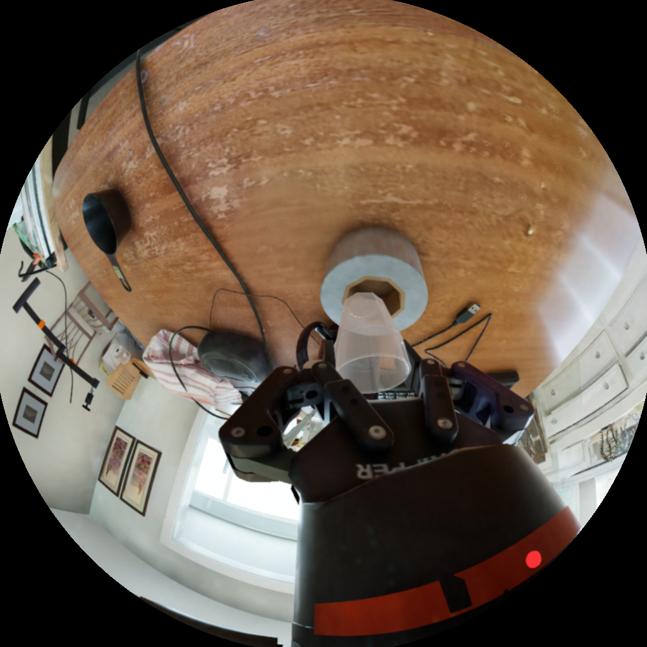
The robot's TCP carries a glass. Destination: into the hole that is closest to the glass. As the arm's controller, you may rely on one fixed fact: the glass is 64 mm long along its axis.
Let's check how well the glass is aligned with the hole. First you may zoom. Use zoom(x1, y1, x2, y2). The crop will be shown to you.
zoom(270, 260, 430, 420)
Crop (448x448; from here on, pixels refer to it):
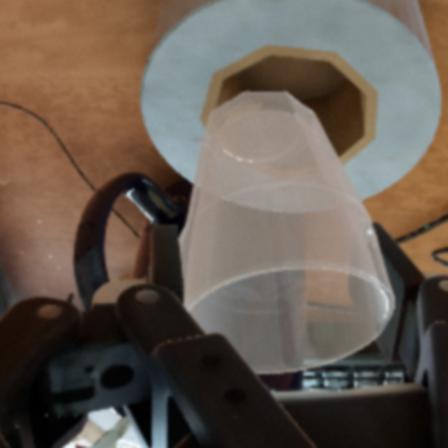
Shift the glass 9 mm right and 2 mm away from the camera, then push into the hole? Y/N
No. Tilt the glass's rear end 9° left, pivoting on its leading end. Then make that move, and slide it straight in.
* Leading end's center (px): (259, 132)
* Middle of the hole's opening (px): (290, 117)
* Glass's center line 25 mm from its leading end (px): (269, 197)
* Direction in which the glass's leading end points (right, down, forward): [0.01, -0.74, 0.67]
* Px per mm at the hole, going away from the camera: 2.4
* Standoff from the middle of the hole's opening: 9 mm
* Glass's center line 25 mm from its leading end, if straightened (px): (254, 198)
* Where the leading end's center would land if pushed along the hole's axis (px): (261, 112)
